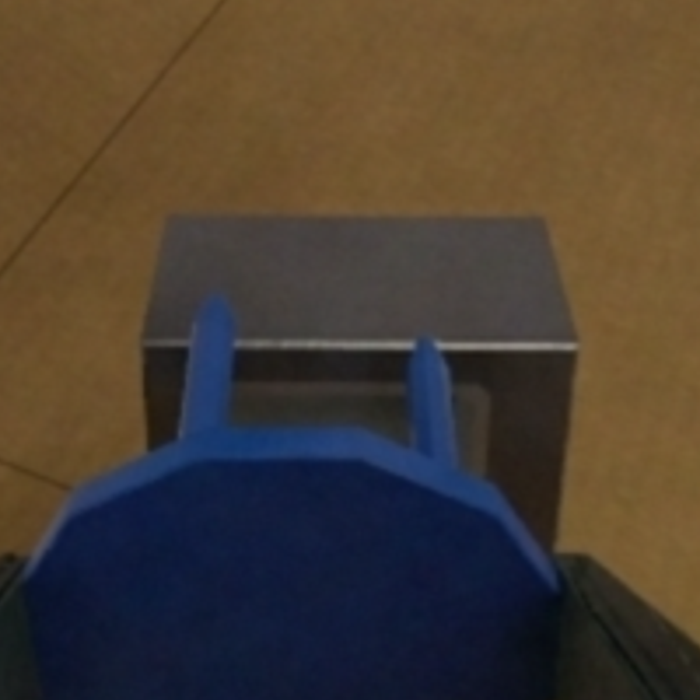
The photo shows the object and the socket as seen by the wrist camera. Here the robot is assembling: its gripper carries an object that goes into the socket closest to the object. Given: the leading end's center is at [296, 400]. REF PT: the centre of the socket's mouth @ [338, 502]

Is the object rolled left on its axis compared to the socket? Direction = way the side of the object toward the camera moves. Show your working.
Across its leading end, its midline runs from [184, 378] to [406, 422]
Matched to the socket, that would run from [182, 399] to [410, 401]
So it's rolled about 14° right
Final answer: No
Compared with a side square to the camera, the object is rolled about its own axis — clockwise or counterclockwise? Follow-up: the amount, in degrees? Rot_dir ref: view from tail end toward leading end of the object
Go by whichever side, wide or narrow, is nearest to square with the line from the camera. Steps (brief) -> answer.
Across its leading end, its midline runs from [184, 378] to [406, 422]
Square to the camera, that would run from [182, 397] to [410, 404]
So it's rolled about 12° clockwise
Final answer: 12° clockwise
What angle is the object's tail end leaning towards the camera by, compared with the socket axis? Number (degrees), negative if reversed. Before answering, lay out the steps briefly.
If it were straight, the object would be seen about 34° from end-on
It's seen about 40° from end-on
Its tail end leans 40 - 34 = 6° away from the camera, so its leading end points towards the camera
Final answer: -6
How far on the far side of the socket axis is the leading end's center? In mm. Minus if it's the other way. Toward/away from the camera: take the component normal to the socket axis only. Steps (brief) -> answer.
Leading end at [296, 400], socket at [338, 502]
Gap along the axis ≈ 7.6 mm
Pushed straight in, it lands at [297, 364]
Its miss has a component of 136.6 px towards the camera
Scale that way ≈ 6.53 px/mm
Offset = 136.6 / 6.53 = 20.9 mm
Final answer: -20.9
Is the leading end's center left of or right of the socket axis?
Left
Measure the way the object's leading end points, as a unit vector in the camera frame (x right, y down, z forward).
[0.03, -0.58, 0.81]
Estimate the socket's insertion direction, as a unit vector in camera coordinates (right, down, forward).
[0.03, -0.49, 0.87]
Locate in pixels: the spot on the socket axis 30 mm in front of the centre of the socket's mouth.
[339, 672]
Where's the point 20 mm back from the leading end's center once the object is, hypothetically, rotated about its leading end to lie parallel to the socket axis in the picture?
[292, 508]
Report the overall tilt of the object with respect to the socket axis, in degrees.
6
